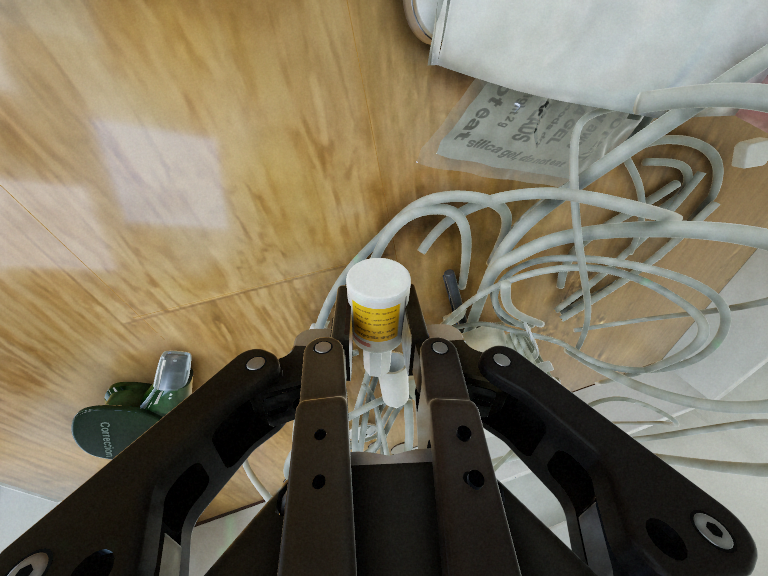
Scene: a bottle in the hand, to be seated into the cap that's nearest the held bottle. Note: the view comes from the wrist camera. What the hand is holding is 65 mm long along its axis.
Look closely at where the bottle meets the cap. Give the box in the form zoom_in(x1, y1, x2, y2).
zoom_in(290, 250, 440, 400)
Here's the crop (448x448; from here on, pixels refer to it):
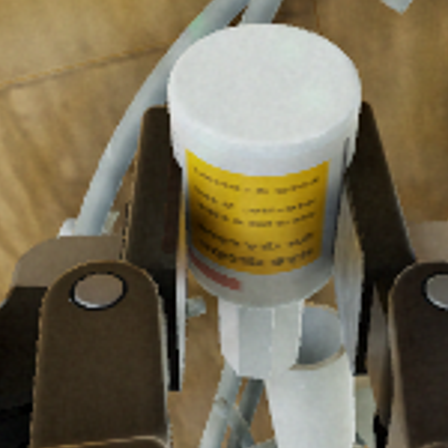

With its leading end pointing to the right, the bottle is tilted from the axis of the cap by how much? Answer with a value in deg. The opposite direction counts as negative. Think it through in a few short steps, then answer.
Leading end at (261,343)
50 mm back along its center line: (263,155)
If it were straight, that would be at (225,104)
The difference has a component of 32.6 px to the right
At about 6.67 px/mm, that's 32.6 / 6.67 = 4.9 mm
Its tail end leans asin(4.9 / 50) = 6° that way, so its leading end points to the left
So: -6

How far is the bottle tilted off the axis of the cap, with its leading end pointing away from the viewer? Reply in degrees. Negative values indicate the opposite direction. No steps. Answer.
16

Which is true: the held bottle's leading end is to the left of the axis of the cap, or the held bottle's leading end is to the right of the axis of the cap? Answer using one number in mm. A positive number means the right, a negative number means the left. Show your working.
Leading end at (261,343), cap at (303,335)
Gap along the axis ≈ 7.9 mm
Pushed straight in, it lands at (265,375)
Its miss has a component of 43.0 px to the left
Scale that way ≈ 5.14 px/mm
Offset = 43.0 / 5.14 = 8.4 mm
So: -8.4

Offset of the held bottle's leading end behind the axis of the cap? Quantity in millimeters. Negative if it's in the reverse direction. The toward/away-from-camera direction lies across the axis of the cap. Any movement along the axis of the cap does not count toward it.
-9.2

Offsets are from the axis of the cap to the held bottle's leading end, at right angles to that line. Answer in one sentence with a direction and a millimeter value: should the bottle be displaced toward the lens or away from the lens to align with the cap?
It should be displaced 9.2 mm away from the lens.

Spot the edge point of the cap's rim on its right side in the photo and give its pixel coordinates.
(344,329)

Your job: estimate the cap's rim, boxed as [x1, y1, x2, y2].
[262, 307, 345, 365]

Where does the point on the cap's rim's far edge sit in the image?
(299,307)

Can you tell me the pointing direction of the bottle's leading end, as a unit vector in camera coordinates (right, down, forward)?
[-0.02, 0.73, 0.68]

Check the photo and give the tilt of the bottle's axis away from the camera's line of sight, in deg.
31 deg
